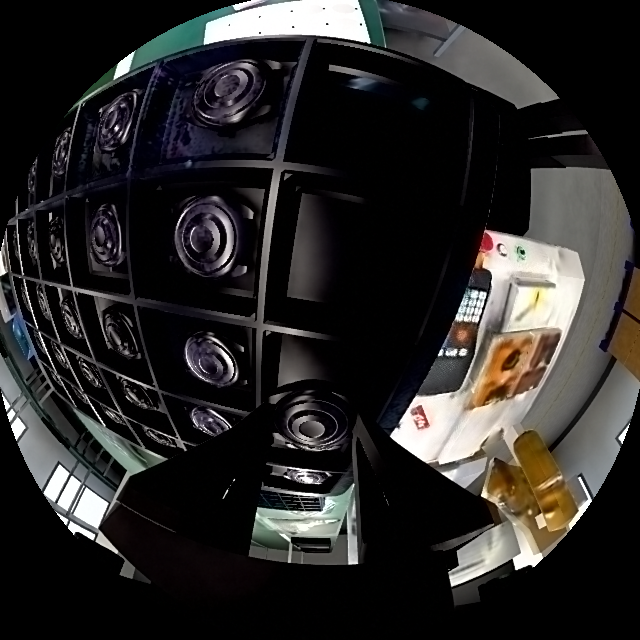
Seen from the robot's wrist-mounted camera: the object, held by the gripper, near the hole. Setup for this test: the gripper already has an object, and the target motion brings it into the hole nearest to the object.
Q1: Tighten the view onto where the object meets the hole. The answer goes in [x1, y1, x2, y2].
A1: [150, 300, 460, 610]
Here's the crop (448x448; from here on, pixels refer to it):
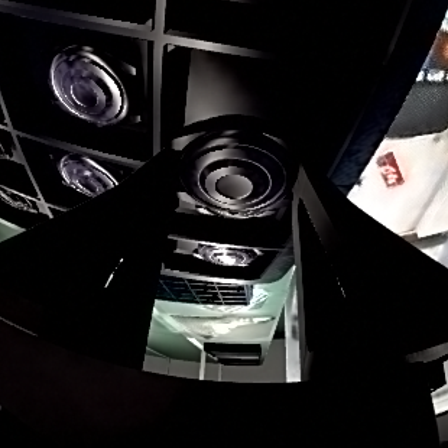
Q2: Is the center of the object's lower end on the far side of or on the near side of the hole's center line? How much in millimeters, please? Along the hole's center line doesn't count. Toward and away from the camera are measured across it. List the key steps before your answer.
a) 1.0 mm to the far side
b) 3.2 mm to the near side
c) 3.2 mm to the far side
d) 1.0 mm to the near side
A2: Leading end at [236, 159], hole at [258, 133]
Gap along the axis ≈ 9.4 mm
Pushed straight in, it lands at [237, 139]
Its miss has a component of 6.3 px to the far side
Scale that way ≈ 1.95 px/mm
Offset = 6.3 / 1.95 = 3.2 mm
Final answer: c
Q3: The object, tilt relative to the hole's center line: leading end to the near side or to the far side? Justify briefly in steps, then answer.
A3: If it were straight, the object would be seen about 50° from end-on
It's seen about 44° from end-on
Its back end leans 50 - 44 = 6° to the near side, so its leading end points to the far side
Final answer: far side
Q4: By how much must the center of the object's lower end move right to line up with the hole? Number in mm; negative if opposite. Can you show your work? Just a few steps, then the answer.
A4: Leading end at [236, 159], hole at [258, 133]
Gap along the axis ≈ 9.4 mm
Pushed straight in, it lands at [237, 139]
Its miss has a component of 20.6 px left
Scale that way ≈ 2.86 px/mm
Offset = 20.6 / 2.86 = 7.2 mm
Final answer: 7.2
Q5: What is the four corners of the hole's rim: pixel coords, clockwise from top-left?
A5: [164, 43], [380, 77], [322, 188], [161, 169]
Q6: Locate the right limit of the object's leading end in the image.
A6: [296, 159]
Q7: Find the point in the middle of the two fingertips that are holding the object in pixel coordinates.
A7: [236, 164]
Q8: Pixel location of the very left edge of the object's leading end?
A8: [177, 155]
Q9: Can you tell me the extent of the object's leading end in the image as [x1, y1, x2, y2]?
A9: [177, 111, 295, 195]
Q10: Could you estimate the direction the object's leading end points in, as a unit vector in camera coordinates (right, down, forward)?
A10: [0.03, -0.36, 0.93]
